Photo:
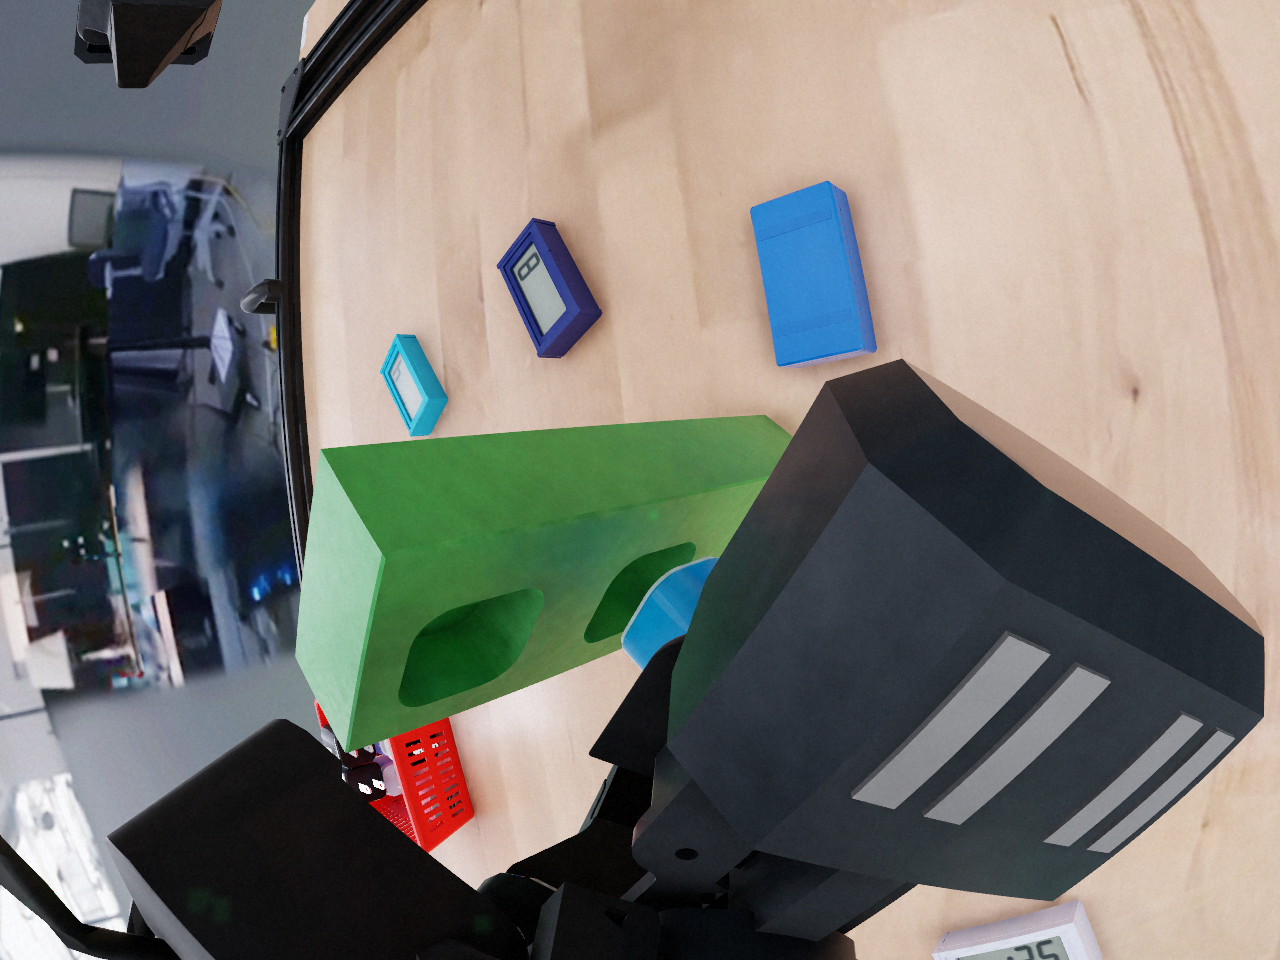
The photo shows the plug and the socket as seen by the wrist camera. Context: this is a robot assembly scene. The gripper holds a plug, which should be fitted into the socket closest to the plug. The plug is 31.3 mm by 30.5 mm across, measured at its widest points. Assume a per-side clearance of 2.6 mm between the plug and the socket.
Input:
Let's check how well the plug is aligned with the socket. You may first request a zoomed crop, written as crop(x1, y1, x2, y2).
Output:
crop(500, 470, 750, 720)
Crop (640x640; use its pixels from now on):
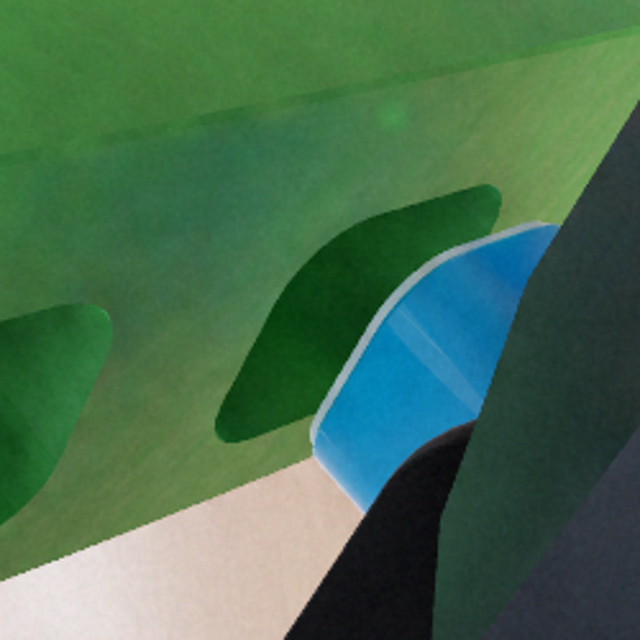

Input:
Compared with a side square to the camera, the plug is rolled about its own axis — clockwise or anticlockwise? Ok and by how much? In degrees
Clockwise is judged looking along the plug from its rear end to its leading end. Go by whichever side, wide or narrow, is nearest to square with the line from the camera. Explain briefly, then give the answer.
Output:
Across its leading end, its midline runs from [368, 418] to [486, 227]
Square to the camera, that would run from [329, 422] to [519, 231]
So it's rolled about 36° anticlockwise
=> Anticlockwise, 36°

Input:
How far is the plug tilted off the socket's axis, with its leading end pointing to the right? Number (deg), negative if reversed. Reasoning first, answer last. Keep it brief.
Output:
Leading end at [424, 327]
10 mm back along its center line: [490, 391]
If it were straight, that would be at [488, 392]
The difference has a component of 2.5 px to the right
At about 9.74 px/mm, that's 2.5 / 9.74 = 0.3 mm
Its rear end leans asin(0.3 / 10) = 2° that way, so its leading end points to the left
=> -2

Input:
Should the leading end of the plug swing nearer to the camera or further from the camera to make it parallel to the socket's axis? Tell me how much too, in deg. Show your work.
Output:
If it were straight, the plug would be seen about 70° from end-on
It's seen about 71° from end-on
Its rear end leans 71 - 70 = 1° further from the camera, so its leading end points nearer to the camera
=> Further, 1°

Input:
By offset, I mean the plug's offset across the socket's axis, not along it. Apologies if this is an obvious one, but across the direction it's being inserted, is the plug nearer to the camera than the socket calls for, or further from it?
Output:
nearer

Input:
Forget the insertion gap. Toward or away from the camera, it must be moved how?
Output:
Away from the camera

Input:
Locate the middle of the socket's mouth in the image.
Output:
[361, 315]

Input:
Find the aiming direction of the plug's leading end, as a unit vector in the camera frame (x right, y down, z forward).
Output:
[-0.66, -0.60, 0.46]

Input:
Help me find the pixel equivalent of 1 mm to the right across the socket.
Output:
8.8

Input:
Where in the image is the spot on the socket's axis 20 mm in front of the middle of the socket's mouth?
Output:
[478, 438]

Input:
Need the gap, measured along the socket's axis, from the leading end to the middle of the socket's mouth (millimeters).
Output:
10.5 mm

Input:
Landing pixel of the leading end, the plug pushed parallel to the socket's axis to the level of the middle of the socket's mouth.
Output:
[361, 260]

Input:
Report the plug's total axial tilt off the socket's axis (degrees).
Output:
2°
